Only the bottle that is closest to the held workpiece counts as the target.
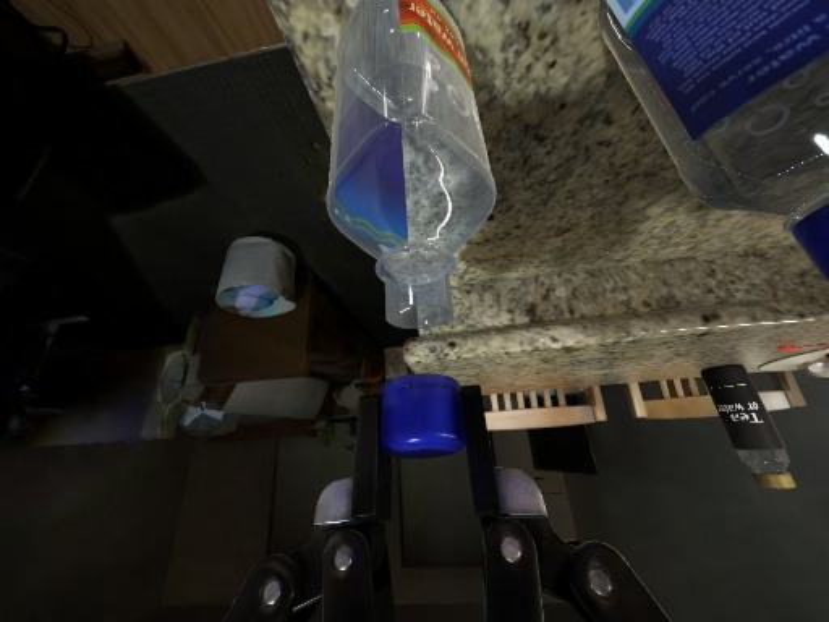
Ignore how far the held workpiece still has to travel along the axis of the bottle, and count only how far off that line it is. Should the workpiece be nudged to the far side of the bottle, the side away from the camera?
No
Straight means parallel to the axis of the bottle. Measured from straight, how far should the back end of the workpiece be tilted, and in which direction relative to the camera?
12°, away from the camera
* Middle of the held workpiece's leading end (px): [420, 389]
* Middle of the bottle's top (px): [419, 317]
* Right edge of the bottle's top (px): [454, 314]
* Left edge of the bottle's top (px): [385, 319]
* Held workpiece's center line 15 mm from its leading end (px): [423, 430]
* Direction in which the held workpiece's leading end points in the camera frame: [-0.04, -0.81, 0.58]
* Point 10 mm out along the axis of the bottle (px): [421, 343]
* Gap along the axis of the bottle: 24.0 mm
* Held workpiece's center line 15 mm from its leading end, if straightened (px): [423, 431]
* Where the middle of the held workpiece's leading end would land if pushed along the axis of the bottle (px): [416, 330]
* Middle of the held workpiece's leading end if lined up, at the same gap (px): [424, 382]
